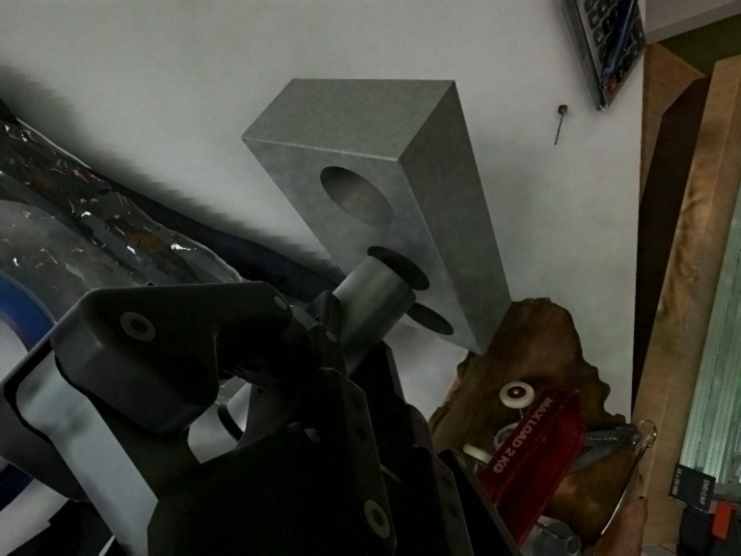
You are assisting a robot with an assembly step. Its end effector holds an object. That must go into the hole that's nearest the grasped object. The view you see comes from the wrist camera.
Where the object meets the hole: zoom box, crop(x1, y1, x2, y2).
crop(330, 210, 480, 360)
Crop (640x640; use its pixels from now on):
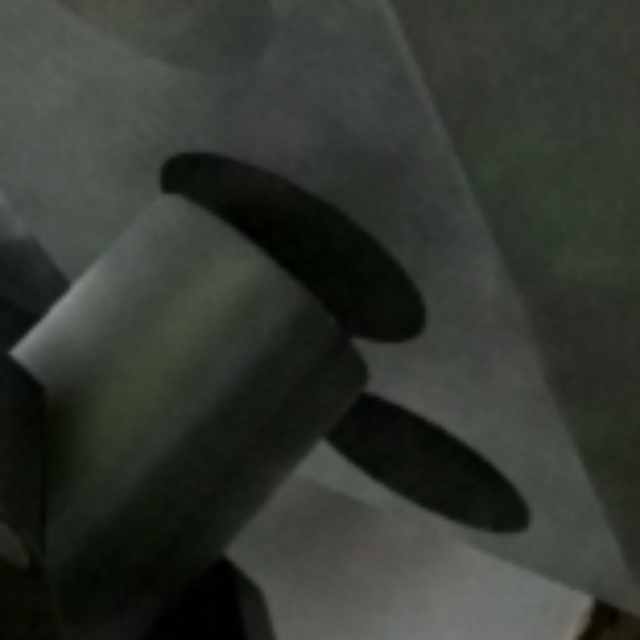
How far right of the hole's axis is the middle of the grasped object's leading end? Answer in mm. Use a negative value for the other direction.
0.0
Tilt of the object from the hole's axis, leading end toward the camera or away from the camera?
Toward
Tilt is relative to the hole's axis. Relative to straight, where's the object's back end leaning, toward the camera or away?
It's leaning away from the camera.
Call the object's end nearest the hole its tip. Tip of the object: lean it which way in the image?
Left
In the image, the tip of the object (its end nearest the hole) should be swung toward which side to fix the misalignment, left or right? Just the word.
left
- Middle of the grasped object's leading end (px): (266, 286)
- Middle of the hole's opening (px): (290, 250)
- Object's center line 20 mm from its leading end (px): (125, 442)
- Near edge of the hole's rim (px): (322, 199)
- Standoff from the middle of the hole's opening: 3.8 mm
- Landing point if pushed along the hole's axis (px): (287, 255)
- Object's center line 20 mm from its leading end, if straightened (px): (156, 459)
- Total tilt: 13°
